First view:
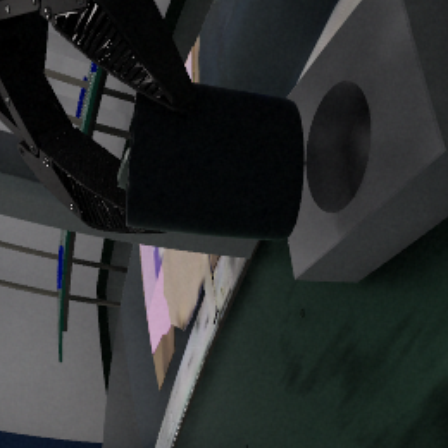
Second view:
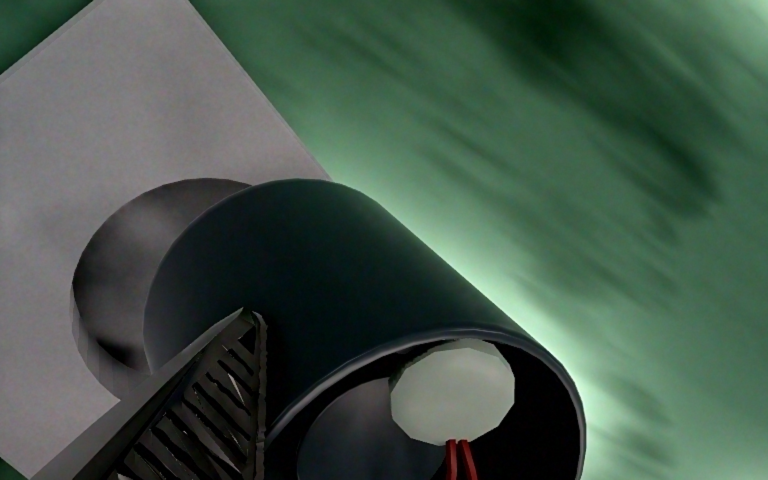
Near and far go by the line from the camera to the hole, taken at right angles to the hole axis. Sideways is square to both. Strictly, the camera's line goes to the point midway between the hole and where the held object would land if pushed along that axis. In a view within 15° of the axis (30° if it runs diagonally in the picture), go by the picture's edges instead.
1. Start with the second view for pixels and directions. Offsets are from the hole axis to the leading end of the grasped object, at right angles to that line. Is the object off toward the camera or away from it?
toward
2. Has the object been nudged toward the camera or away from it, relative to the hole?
Toward it
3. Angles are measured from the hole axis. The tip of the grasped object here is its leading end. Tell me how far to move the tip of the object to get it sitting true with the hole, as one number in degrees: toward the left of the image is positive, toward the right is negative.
-2°
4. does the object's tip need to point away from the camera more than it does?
yes
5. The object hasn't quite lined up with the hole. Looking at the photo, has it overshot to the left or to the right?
It has overshot to the right.
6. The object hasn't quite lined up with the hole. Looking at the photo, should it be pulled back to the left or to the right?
It should be pulled back to the left.
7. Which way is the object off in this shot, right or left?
It's off to the right.
